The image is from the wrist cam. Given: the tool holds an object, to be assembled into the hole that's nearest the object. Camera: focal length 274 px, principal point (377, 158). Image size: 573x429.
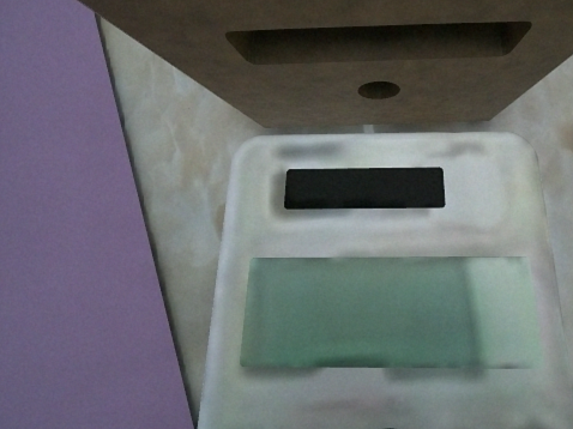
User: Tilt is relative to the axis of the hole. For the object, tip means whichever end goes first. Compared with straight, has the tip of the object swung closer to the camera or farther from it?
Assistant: farther
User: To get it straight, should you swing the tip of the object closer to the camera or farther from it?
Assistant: closer
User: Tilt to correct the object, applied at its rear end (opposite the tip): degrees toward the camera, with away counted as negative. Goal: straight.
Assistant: -4°
